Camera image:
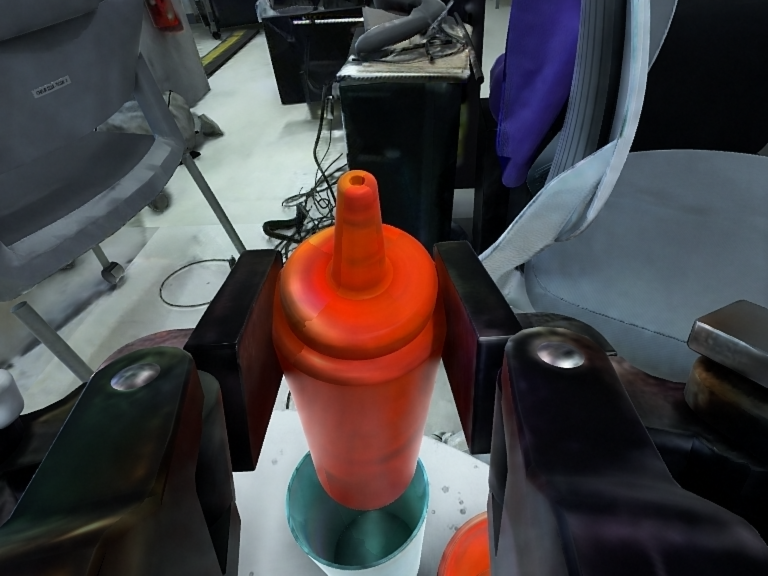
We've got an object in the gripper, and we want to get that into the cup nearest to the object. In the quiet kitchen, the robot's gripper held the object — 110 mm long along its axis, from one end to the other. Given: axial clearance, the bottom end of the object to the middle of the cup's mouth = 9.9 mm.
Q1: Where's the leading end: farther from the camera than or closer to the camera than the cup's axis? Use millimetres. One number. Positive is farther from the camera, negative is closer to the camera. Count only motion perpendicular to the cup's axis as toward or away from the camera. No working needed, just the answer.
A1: 6.0

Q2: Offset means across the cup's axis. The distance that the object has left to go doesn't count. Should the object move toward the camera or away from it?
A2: toward

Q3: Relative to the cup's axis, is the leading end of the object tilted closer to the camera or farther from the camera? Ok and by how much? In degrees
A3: farther, 14 degrees

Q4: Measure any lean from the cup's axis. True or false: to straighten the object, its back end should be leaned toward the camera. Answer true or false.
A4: false

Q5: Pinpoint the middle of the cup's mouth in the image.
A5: (357, 490)

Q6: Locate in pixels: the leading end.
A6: (366, 454)

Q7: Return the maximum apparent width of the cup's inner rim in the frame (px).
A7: 142 px

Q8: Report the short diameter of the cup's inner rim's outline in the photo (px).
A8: 130 px

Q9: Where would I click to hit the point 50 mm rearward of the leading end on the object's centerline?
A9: (368, 398)

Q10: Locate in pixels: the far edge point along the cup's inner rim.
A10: (343, 431)

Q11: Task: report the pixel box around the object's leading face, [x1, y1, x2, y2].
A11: [315, 406, 416, 510]

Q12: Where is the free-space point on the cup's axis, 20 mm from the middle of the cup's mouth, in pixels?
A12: (349, 461)

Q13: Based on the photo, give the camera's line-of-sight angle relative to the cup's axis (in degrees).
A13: 25 degrees

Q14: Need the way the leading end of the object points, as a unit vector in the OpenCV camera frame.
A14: [-0.04, 0.58, 0.81]

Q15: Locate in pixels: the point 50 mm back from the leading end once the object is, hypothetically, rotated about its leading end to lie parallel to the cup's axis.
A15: (344, 359)

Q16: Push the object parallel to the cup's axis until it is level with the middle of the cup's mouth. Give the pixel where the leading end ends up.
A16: (369, 469)
